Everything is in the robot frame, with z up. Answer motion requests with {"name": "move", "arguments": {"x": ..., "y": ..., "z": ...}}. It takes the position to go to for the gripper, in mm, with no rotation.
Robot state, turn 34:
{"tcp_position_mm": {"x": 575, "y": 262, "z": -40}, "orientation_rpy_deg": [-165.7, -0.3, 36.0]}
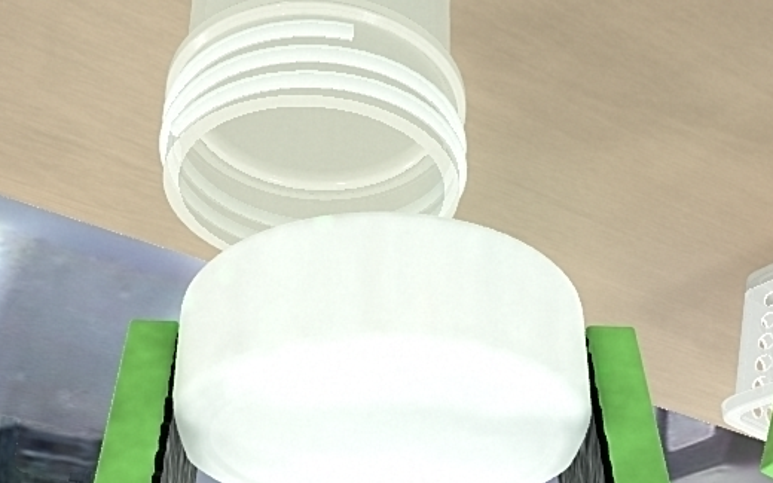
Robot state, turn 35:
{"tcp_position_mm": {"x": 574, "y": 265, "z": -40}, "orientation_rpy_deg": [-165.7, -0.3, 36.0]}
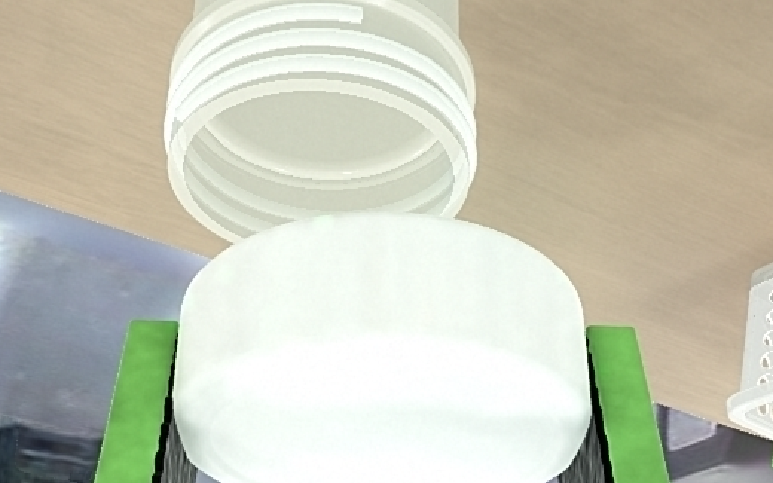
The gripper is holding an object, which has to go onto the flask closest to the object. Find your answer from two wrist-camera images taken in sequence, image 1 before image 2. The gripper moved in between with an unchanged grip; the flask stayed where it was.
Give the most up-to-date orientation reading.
[-165.7, -0.3, 36.0]
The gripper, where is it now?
{"x": 574, "y": 265, "z": -40}
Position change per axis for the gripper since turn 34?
{"x": -1, "y": 3, "z": 0}
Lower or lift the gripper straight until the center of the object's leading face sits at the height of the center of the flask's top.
{"name": "move", "arguments": {"x": 574, "y": 265, "z": -65}}
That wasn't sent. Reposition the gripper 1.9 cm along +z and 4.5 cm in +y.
{"name": "move", "arguments": {"x": 574, "y": 310, "z": -21}}
